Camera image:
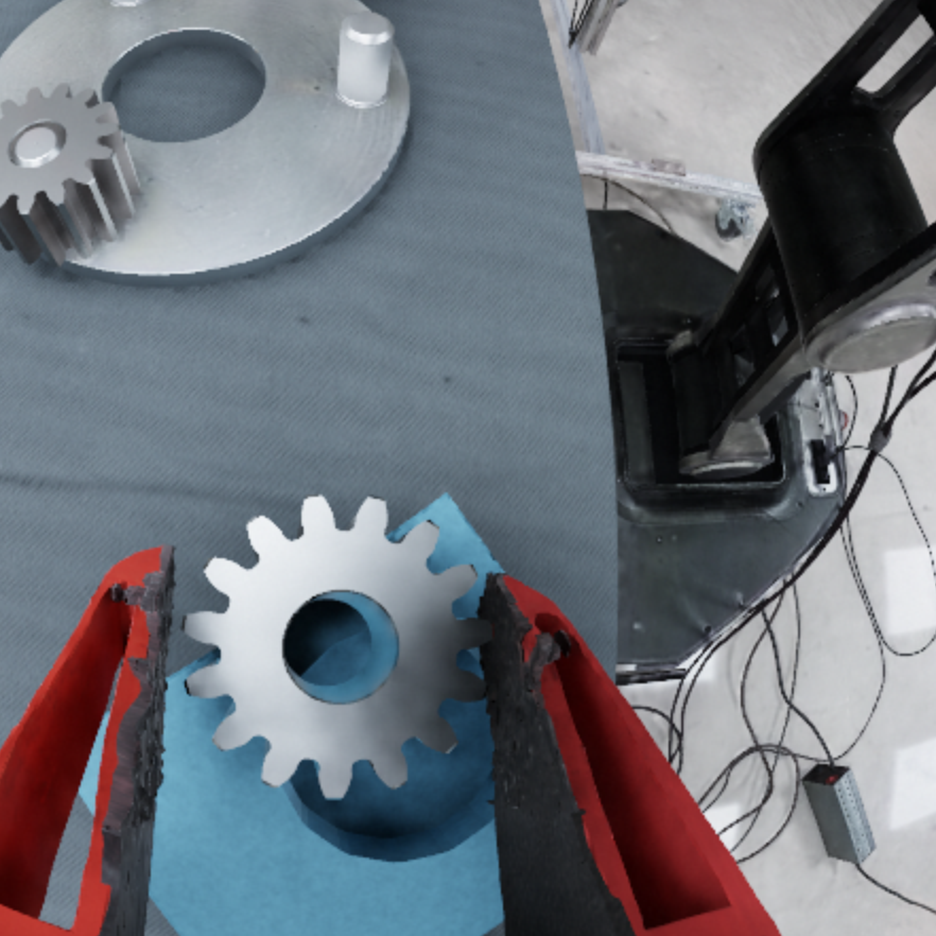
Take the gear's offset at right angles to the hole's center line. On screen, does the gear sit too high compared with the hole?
Yes

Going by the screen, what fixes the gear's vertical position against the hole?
Bring it lower

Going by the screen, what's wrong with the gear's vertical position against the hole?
It's high

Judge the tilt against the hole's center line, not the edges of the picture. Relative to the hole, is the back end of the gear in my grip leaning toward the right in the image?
Yes

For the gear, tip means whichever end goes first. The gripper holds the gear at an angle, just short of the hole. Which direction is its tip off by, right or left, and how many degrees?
Left, 2 degrees

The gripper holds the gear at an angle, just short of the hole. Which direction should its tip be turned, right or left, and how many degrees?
Right, 2 degrees

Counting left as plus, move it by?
-13.4 mm

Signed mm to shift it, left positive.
-13.4 mm
